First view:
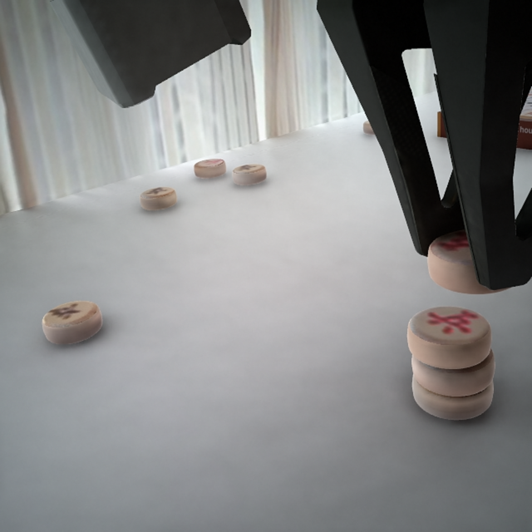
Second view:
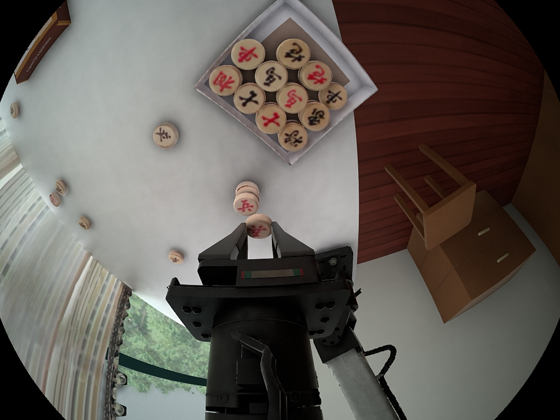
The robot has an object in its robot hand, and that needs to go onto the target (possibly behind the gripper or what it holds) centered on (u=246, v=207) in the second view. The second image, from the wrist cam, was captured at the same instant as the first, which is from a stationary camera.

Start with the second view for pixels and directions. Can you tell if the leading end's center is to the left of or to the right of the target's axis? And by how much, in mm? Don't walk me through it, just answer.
Right, 13.5 mm
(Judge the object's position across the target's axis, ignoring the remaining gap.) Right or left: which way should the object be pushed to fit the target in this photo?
It should be pushed to the left.
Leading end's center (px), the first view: [475, 275]
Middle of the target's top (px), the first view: [448, 323]
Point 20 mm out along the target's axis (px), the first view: [449, 267]
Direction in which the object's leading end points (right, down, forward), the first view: [0.13, 0.90, 0.41]
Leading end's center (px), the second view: [259, 223]
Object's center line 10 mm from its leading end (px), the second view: [259, 230]
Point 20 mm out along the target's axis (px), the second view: [245, 220]
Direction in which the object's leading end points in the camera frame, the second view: [-0.08, -0.66, 0.75]
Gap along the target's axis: 22.9 mm
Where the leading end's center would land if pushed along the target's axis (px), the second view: [258, 207]
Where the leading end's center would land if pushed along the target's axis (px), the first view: [473, 342]
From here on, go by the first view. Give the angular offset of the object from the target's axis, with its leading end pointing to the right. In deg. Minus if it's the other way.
1
